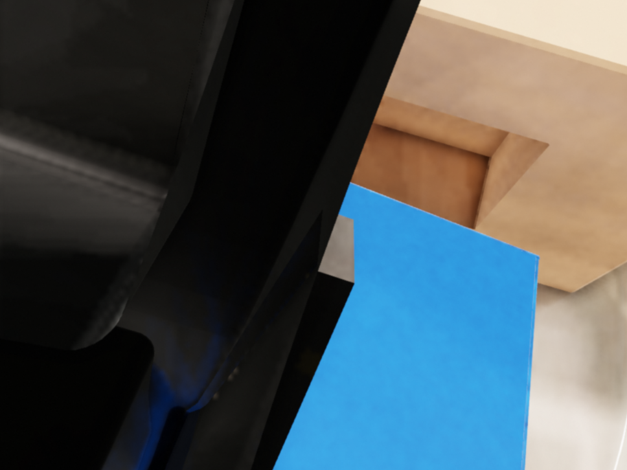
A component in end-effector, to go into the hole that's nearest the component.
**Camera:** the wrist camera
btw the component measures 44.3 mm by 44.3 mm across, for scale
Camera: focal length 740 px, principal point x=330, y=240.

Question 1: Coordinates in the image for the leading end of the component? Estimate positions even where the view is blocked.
x=361, y=264

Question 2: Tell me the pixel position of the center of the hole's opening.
x=394, y=160

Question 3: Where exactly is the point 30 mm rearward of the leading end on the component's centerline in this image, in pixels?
x=327, y=428

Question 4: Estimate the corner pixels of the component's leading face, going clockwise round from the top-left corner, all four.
x=280, y=154, x=541, y=255, x=417, y=341, x=216, y=271

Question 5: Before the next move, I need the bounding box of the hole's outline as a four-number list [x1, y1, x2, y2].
[278, 66, 550, 229]

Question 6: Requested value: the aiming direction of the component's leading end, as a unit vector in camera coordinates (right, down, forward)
[0.20, -0.84, 0.50]

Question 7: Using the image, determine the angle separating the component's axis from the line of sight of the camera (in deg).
61 degrees

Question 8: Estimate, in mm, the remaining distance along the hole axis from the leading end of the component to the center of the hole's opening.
23.3 mm

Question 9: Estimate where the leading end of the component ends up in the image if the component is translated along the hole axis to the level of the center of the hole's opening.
x=393, y=149

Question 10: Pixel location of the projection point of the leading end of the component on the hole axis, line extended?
x=363, y=272

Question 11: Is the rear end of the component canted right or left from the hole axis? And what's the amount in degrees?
right, 3 degrees

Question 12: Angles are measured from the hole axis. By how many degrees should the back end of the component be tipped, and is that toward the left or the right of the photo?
3°, toward the left.

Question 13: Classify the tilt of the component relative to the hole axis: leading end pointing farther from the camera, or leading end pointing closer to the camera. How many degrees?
farther, 12 degrees

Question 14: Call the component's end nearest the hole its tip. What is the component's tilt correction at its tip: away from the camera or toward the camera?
The tip needs 12° toward the camera.

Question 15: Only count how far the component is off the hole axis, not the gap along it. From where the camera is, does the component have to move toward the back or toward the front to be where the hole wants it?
back

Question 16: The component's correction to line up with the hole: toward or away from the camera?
Away

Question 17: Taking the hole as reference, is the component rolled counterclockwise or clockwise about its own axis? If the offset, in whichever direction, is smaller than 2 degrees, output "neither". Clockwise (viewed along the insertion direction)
clockwise

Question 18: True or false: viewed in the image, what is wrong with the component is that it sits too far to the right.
False

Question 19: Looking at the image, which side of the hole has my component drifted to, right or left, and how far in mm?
Left, 0.7 mm
